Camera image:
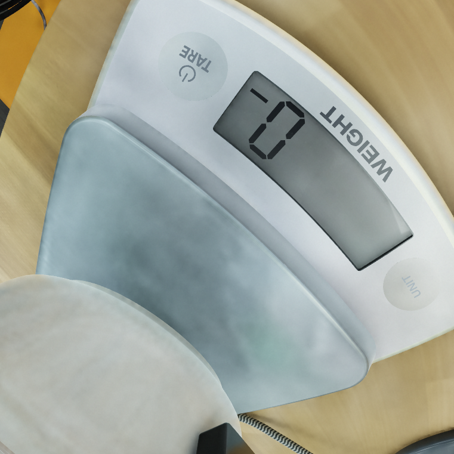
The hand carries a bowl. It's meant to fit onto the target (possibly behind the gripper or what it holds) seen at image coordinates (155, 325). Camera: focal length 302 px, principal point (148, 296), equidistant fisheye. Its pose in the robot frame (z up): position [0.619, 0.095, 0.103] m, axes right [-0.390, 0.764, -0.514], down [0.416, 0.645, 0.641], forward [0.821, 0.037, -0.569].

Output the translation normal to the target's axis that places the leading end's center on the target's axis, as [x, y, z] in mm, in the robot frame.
[9.2, 1.9, 0.0]
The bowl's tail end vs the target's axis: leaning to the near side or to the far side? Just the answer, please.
far side
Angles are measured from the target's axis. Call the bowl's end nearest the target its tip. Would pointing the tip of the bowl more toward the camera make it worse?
Yes
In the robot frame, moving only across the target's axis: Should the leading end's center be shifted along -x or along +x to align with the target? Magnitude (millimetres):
9.2 mm +x
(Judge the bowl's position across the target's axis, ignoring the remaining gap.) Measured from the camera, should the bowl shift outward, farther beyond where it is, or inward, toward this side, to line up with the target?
Outward
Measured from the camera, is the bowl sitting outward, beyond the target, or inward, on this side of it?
Inward
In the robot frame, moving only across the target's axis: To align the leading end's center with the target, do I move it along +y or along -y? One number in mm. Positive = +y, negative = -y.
1.9
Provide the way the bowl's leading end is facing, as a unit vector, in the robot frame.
[-0.13, -0.03, -0.99]
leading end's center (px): (134, 351)
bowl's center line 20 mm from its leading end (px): (106, 389)
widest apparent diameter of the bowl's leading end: 199 px
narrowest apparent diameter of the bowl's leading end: 65 px
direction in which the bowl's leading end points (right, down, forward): [0.54, -0.70, 0.46]
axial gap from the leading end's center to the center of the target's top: 21.9 mm
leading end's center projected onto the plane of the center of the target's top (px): (160, 316)
